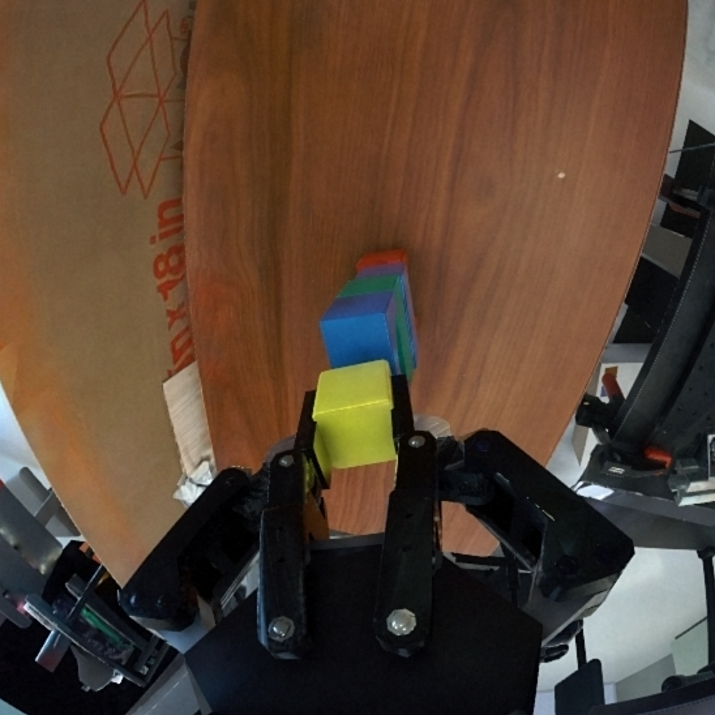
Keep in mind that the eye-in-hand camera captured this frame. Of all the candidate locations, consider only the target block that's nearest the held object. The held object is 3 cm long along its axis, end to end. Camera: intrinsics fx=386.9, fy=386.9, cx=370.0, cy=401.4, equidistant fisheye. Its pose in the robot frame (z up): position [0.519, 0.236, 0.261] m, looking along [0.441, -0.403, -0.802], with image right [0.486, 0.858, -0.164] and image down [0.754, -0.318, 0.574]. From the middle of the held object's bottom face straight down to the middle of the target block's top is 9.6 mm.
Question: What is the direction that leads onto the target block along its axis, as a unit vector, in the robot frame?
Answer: [0.00, 0.00, -1.00]
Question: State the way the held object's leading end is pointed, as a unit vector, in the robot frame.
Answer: [-0.09, -0.15, -0.98]
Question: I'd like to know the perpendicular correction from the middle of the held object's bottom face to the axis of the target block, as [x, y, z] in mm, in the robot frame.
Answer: [-0.5, 0.4, 0.0]
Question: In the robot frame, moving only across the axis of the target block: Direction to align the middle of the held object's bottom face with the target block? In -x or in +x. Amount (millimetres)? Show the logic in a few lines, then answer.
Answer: Move right ≈ -0.1 mm, along [0.71, 0.70, 0.00]
Move away from the camera ≈ -0.6 mm, along [0.70, -0.71, 0.00]
x: -0.1 × 0.71 + -0.6 × 0.7 = -0.5 mm
=> -x, 0.5 mm
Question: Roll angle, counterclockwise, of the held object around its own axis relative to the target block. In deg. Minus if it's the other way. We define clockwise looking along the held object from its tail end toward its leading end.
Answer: 1
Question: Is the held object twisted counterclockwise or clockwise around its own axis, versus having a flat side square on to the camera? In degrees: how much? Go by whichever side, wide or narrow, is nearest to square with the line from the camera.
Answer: Counterclockwise, 15°
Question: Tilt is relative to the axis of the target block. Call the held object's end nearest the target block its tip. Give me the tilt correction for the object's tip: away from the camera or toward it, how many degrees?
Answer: Toward the camera, 3°
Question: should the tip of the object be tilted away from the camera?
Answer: no
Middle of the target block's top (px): (365, 379)
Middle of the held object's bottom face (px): (361, 392)
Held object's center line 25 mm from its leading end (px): (360, 430)
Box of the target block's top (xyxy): [317, 313, 407, 432]
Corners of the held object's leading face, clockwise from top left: (318, 371), (387, 356), (400, 412), (337, 424)
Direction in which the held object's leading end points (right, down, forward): [-0.01, -0.58, 0.81]
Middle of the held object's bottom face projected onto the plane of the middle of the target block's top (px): (365, 380)
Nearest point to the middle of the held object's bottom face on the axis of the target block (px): (361, 391)
